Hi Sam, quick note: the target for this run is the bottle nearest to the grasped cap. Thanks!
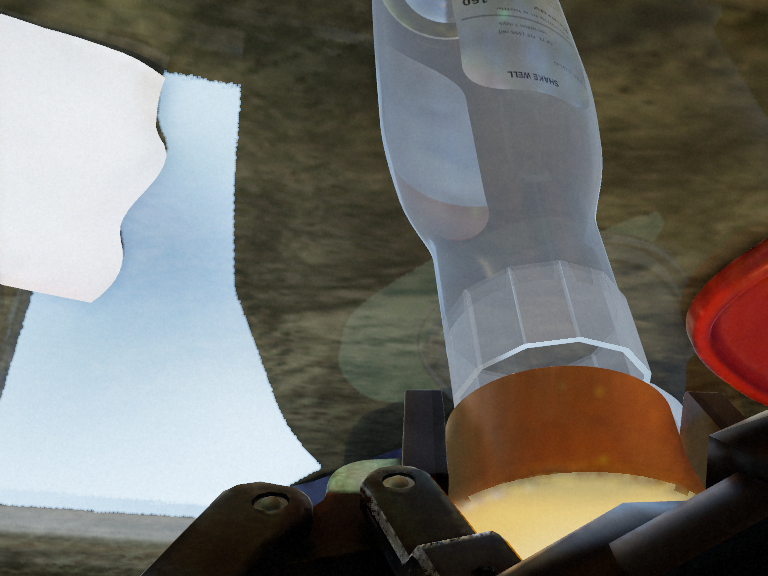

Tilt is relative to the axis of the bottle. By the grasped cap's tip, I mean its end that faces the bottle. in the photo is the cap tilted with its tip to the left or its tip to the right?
right
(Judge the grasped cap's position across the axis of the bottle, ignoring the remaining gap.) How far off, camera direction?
1.7 mm too far from the camera.
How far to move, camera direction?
1.7 mm toward the camera.
